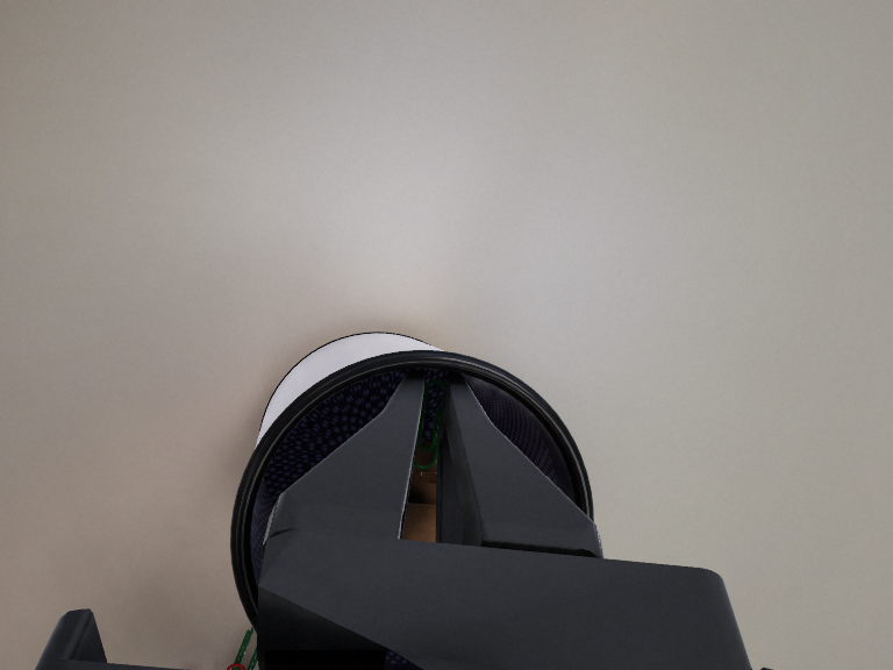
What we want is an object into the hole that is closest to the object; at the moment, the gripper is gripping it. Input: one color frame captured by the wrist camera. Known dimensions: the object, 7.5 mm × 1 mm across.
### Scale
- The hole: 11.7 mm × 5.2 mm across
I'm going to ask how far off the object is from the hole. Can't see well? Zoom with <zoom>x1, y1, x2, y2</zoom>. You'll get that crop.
<zoom>360, 360, 490, 490</zoom>
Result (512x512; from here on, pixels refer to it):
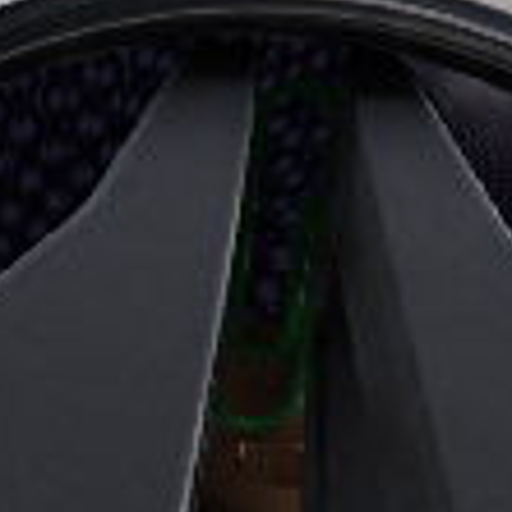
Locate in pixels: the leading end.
(246,431)
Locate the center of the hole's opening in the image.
(322,467)
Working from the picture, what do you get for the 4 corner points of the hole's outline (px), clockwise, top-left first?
(236,440), (405,451), (409,495), (236,484)
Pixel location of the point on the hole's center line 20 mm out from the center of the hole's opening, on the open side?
(352,214)
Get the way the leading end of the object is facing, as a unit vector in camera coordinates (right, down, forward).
[-0.12, 0.91, 0.40]
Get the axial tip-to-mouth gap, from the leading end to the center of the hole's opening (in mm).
2.4
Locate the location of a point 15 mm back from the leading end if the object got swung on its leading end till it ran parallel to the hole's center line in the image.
(266,240)
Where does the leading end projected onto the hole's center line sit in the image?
(325,438)
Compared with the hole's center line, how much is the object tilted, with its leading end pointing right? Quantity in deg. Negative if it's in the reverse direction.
-1
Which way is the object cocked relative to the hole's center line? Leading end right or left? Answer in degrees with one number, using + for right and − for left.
-1
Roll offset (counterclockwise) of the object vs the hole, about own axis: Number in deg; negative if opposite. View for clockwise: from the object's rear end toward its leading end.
4
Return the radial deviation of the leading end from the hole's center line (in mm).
5.4
